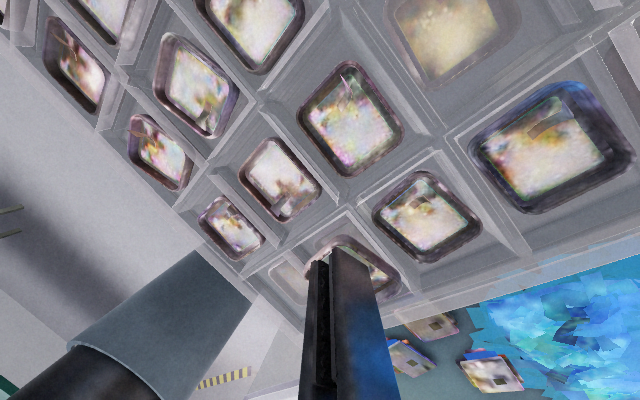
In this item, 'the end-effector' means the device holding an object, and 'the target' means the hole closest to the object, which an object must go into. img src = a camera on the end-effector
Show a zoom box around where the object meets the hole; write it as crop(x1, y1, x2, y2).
crop(240, 150, 460, 370)
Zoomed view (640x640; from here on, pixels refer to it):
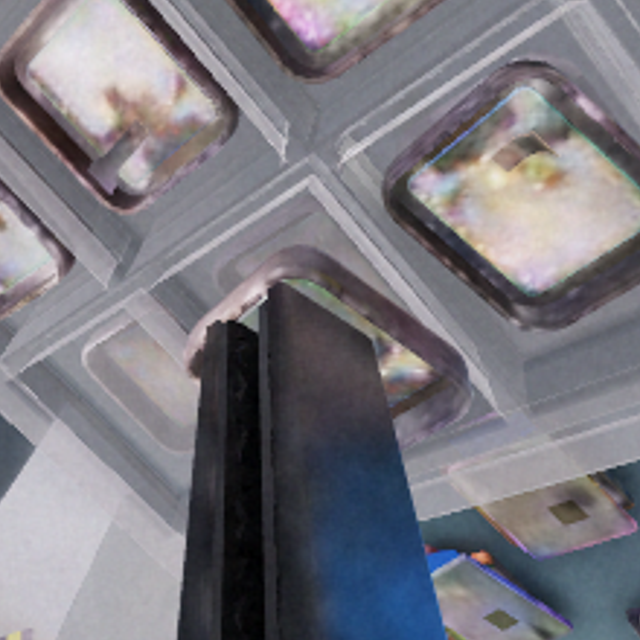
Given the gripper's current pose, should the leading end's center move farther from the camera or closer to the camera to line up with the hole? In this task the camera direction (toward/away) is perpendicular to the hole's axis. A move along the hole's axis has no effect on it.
farther
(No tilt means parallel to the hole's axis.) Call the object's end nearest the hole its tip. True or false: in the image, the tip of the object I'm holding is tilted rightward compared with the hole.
False
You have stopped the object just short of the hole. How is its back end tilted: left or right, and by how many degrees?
Right, 5°
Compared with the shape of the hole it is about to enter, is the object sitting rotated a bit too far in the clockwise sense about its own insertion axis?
No
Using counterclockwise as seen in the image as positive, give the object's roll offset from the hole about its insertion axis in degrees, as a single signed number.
11
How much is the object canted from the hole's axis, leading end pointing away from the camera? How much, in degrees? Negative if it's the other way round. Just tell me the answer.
-5
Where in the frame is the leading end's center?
(323, 347)
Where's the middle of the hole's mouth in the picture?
(312, 355)
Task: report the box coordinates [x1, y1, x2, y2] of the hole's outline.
[137, 185, 507, 489]
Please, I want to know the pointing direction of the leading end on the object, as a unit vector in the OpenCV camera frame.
[0.19, -0.48, 0.86]
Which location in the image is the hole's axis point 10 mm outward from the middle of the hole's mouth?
(305, 390)
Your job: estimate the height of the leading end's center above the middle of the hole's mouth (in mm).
5
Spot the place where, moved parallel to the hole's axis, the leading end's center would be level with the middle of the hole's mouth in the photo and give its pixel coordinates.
(327, 329)
